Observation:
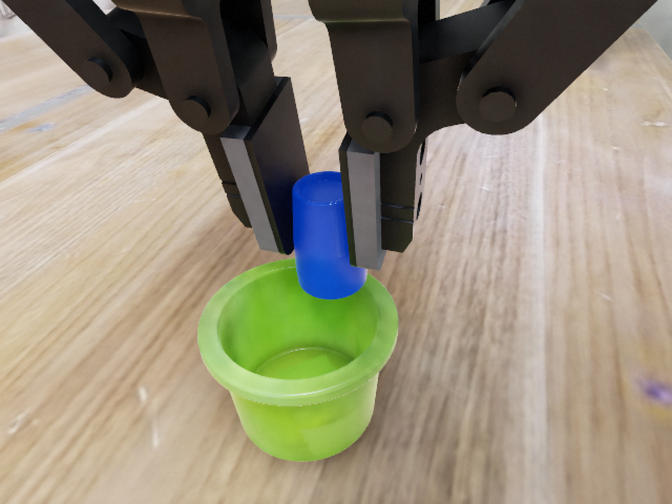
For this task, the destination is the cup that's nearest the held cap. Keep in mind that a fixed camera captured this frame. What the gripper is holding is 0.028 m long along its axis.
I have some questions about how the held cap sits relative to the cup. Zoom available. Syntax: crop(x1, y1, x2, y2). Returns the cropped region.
crop(170, 40, 570, 440)
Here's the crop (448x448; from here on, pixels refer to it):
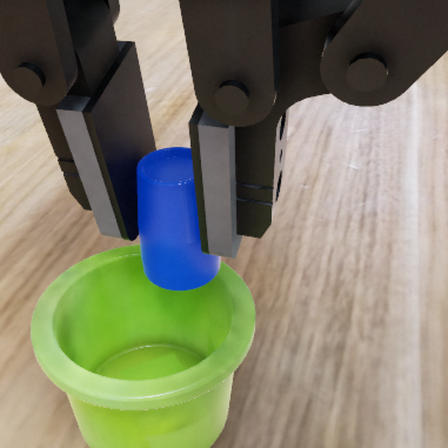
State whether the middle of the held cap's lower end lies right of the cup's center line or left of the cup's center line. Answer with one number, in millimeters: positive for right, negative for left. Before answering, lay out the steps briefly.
Lower end at [181, 264], cup at [143, 307]
Gap along the axis ≈ 5.1 mm
Pushed straight in, it lands at [182, 281]
Its miss has a component of 40.8 px right
Scale that way ≈ 4.19 px/mm
Offset = 40.8 / 4.19 = 9.7 mm
So: 9.7
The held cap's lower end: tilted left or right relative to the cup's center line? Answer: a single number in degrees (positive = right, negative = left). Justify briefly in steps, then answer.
Lower end at [181, 264]
20 mm back along its center line: [176, 195]
If it were straight, that would be at [178, 193]
The difference has a component of 2.5 px left
At about 4.58 px/mm, that's 2.5 / 4.58 = 0.5 mm
Its top leans asin(0.5 / 20) = 1° that way, so its lower end points right
So: 1
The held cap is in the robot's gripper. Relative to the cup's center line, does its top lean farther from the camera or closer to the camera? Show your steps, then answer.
If it were straight, the held cap would be seen about 52° from end-on
It's seen about 49° from end-on
Its top leans 52 - 49 = 3° closer to the camera, so its lower end points farther from the camera
So: Closer
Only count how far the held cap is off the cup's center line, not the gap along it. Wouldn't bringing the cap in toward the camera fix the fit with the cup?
Yes
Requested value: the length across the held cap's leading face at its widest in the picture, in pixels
77 px
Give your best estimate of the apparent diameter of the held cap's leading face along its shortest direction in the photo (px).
50 px
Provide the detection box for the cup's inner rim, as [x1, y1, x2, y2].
[52, 253, 233, 378]
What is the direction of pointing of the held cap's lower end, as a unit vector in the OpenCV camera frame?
[0.05, 0.79, 0.62]
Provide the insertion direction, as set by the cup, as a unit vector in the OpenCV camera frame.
[0.03, 0.82, 0.58]
